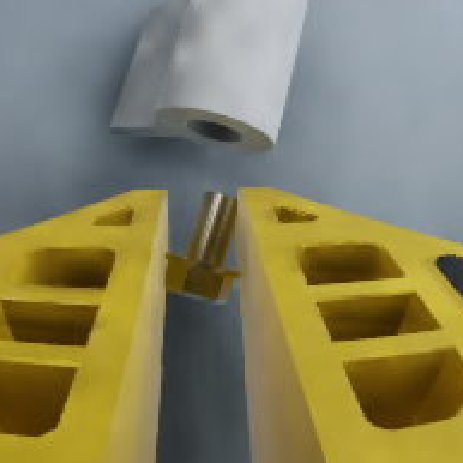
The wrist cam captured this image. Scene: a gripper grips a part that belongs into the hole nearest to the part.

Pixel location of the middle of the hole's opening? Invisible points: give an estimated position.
[213, 131]

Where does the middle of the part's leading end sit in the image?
[223, 196]

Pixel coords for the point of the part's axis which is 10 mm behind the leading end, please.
[205, 256]

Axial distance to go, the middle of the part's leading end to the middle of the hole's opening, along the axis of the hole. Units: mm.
9.6 mm

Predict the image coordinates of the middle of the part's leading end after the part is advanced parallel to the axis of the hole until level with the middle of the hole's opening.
[238, 140]

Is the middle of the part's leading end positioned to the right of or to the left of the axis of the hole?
right

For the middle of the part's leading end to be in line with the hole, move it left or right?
left

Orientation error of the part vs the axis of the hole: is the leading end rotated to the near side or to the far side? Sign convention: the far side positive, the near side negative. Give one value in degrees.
-5

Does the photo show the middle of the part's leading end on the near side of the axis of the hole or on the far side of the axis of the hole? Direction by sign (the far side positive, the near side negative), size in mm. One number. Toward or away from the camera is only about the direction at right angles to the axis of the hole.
+1.7

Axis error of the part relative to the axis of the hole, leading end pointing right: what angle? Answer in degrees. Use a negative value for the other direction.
0

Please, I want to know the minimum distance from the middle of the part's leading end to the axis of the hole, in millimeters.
4.5
